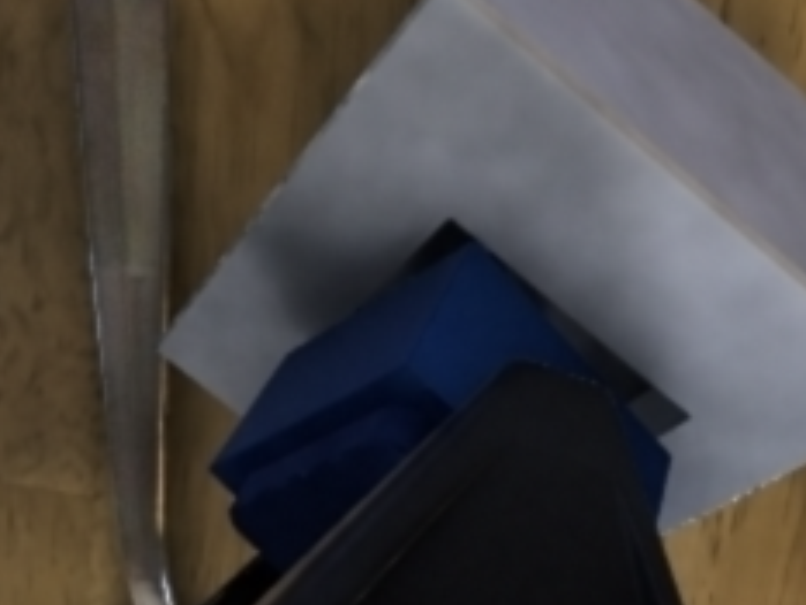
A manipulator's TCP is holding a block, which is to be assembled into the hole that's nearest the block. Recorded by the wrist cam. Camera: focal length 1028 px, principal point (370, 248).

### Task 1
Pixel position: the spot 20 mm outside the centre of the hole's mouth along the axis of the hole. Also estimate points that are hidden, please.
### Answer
(417, 523)
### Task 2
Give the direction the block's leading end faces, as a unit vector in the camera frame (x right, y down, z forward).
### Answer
[0.37, -0.56, 0.74]
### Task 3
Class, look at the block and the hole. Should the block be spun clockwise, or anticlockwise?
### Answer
anticlockwise
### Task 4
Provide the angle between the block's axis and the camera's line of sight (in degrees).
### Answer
47
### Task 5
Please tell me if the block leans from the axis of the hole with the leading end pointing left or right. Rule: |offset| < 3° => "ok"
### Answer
ok
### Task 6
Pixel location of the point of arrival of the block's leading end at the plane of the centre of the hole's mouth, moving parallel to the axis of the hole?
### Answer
(474, 388)
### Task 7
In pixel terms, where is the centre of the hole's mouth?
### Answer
(479, 389)
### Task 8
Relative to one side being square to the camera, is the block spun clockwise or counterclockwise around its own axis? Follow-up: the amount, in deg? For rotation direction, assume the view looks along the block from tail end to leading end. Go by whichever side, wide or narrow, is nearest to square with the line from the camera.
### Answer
30° clockwise
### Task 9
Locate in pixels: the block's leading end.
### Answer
(467, 401)
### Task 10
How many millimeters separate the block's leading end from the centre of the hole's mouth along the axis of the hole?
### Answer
2.3 mm
